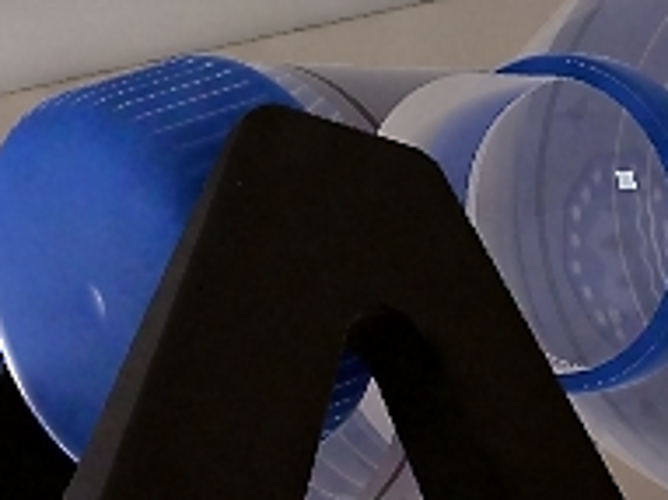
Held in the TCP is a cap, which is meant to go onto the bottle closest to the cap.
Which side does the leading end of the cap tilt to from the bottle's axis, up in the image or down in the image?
up
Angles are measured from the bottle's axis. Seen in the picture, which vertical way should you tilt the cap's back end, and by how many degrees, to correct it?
Up, 12°
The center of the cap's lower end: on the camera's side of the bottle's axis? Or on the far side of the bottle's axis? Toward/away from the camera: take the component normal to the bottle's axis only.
far side
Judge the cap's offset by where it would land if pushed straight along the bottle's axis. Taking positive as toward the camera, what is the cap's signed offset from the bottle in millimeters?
-1.7 mm
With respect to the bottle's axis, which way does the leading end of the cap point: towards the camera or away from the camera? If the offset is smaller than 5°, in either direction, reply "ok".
ok
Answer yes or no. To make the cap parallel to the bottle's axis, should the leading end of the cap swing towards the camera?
no
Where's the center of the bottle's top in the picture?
(468, 228)
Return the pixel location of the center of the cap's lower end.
(234, 252)
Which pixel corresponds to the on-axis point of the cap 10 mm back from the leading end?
(127, 291)
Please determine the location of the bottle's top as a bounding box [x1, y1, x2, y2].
[355, 75, 599, 384]
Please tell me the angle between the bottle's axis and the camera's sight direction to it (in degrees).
39°
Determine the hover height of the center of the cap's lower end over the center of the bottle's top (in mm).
25.1 mm
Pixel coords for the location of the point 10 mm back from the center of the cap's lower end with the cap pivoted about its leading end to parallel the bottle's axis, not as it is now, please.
(128, 259)
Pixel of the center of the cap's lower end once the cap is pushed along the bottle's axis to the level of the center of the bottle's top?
(453, 236)
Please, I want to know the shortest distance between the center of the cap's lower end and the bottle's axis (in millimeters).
1.8 mm
